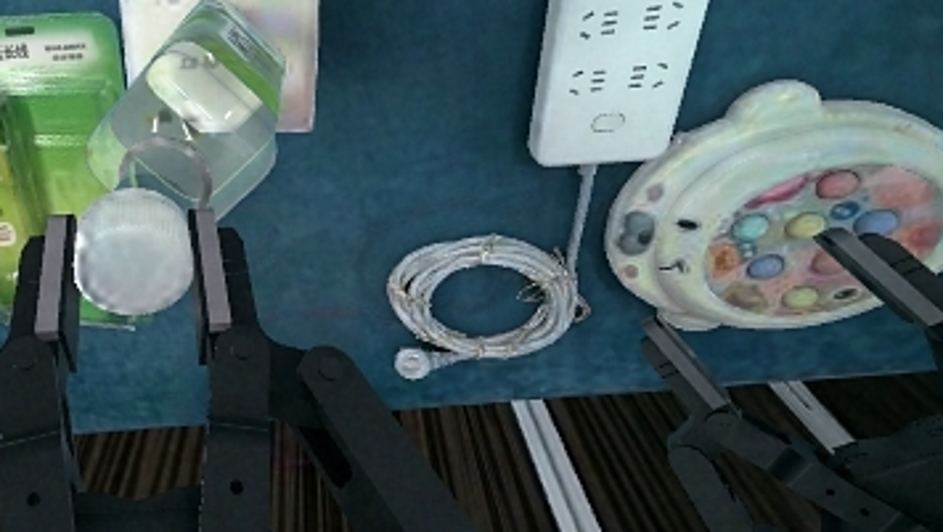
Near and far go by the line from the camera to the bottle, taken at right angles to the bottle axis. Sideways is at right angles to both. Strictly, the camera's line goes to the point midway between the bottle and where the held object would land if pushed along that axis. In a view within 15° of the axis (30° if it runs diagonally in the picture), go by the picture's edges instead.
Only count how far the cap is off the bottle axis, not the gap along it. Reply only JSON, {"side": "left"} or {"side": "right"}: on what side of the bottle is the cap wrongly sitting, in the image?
{"side": "left"}

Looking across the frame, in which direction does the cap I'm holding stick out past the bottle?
To the left.

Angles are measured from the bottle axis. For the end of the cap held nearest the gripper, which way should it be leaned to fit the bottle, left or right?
left
